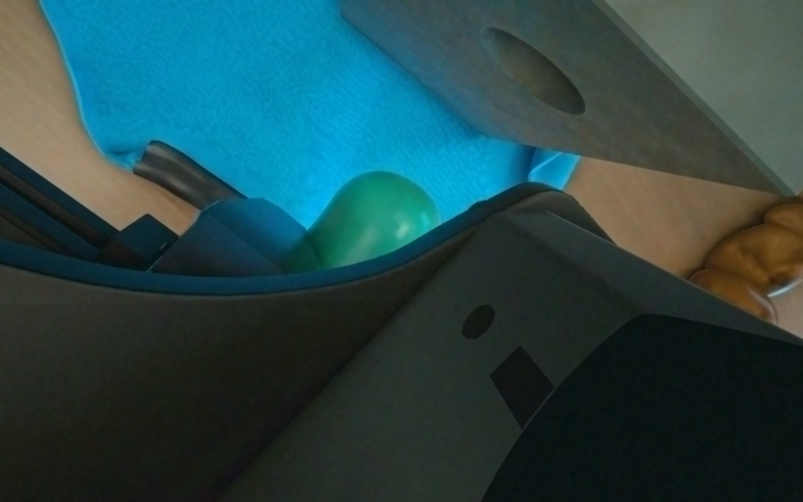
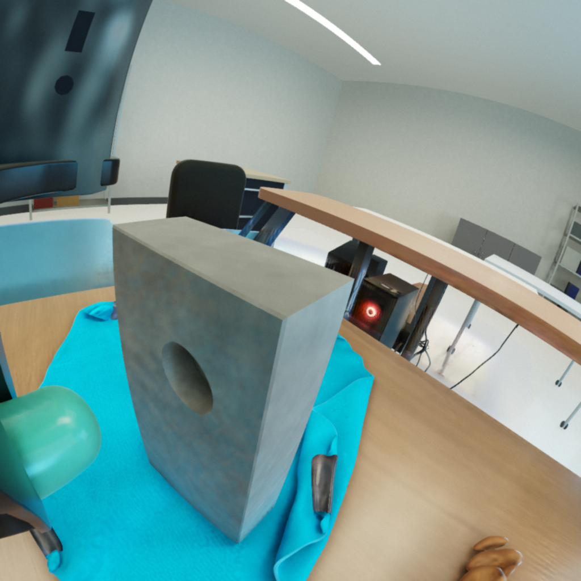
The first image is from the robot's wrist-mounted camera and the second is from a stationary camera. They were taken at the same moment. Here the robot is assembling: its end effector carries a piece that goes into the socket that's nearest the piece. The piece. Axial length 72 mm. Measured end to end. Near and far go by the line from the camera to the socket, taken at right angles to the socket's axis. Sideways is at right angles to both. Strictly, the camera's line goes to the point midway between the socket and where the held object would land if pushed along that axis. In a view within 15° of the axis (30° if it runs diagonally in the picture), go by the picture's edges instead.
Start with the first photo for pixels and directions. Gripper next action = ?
Swing the piece's rear end 8.3° right and 3.7° away from the camera, pivoting on its leading end. Shift the piece 2.4 mm right. Then push it straight in.
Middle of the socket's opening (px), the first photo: [531, 73]
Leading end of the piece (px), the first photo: [424, 190]
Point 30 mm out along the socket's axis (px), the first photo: [428, 205]
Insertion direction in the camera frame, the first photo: [0.61, -0.78, -0.17]
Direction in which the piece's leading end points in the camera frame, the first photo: [0.72, -0.69, -0.10]
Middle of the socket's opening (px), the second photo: [185, 379]
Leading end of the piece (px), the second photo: [97, 419]
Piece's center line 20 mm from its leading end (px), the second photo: [28, 441]
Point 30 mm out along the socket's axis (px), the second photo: [95, 427]
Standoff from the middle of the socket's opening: 28.3 mm
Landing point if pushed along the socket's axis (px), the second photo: [180, 376]
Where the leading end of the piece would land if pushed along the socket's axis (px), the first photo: [520, 65]
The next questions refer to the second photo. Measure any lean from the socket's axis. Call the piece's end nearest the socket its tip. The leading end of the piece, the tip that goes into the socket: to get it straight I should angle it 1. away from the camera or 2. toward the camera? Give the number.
1
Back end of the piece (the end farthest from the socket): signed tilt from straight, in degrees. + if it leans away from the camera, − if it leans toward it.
4.5°
